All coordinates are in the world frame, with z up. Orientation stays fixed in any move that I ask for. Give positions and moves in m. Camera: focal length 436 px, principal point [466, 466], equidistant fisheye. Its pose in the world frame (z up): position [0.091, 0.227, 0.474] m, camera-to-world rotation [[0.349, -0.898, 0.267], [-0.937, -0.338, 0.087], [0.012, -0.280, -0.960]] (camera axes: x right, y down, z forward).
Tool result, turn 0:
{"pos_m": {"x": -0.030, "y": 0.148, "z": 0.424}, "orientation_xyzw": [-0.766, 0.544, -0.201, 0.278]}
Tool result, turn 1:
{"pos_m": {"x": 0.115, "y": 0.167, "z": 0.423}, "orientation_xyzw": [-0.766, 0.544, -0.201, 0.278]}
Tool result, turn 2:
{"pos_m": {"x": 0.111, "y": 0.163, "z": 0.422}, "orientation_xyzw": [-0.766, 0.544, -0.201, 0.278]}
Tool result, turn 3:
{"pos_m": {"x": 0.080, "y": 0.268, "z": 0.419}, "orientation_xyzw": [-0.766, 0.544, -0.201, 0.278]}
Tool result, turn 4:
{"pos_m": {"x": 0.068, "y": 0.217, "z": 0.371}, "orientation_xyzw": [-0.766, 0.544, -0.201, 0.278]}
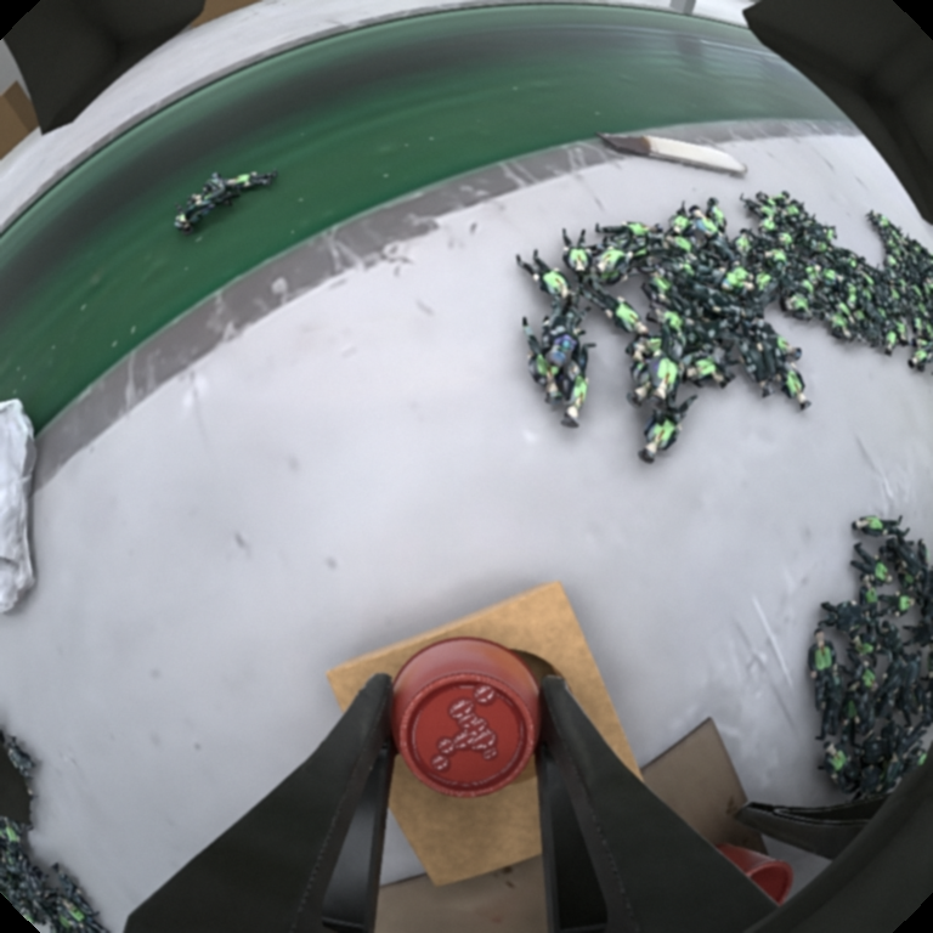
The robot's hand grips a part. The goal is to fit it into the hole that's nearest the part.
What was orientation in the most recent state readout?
[-0.766, 0.544, -0.201, 0.278]

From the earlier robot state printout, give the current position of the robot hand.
{"x": 0.068, "y": 0.217, "z": 0.371}

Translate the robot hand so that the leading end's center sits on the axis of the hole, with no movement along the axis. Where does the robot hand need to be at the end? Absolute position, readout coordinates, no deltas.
{"x": 0.067, "y": 0.206, "z": 0.371}
